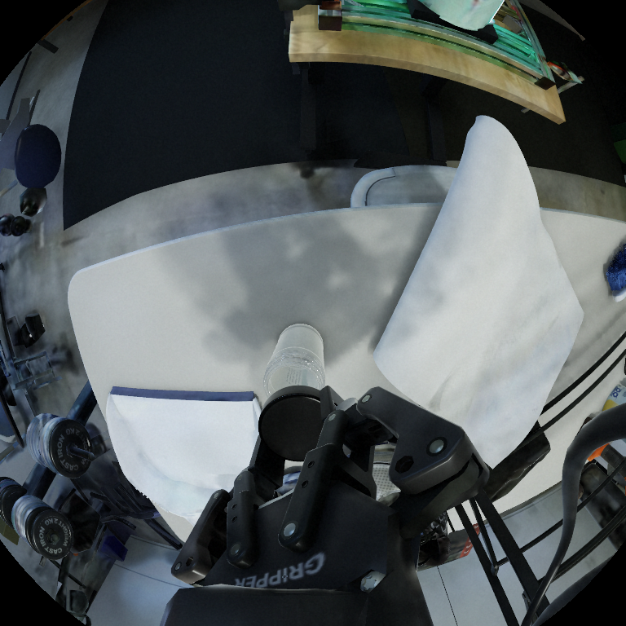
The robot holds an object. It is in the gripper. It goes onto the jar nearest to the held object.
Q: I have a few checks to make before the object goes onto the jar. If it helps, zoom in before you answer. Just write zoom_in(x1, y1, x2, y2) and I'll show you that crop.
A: zoom_in(250, 340, 380, 470)
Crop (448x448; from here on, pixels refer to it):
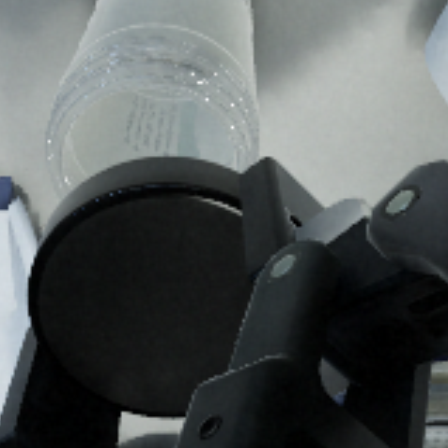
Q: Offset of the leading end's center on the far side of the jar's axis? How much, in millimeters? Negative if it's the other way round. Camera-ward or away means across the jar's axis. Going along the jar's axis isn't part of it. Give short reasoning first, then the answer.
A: Leading end at (170, 276), jar at (148, 170)
Gap along the axis ≈ 27.7 mm
Pushed straight on, it lands at (177, 202)
Its miss has a component of 28.1 px further from the camera
Scale that way ≈ 4.06 px/mm
Offset = 28.1 / 4.06 = 6.9 mm
=> +6.9
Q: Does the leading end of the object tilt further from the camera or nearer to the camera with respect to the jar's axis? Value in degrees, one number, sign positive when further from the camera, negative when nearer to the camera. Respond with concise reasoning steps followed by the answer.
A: Leading end at (170, 276)
10 mm back along its center line: (169, 303)
If it were straight, that would be at (167, 308)
The difference has a component of 4.4 px nearer to the camera
At about 4.4 px/mm, that's 4.4 / 4.4 = 1.0 mm
Its back end leans asin(1.0 / 10) = 6° that way, so its leading end points further from the camera
=> +6
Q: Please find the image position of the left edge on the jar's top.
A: (45, 155)
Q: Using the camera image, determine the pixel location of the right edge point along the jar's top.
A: (251, 183)
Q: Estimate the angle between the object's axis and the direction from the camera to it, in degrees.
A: 30°
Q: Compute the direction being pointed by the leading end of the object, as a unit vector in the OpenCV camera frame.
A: [-0.02, -0.11, 0.99]
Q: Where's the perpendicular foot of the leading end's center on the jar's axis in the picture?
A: (136, 241)
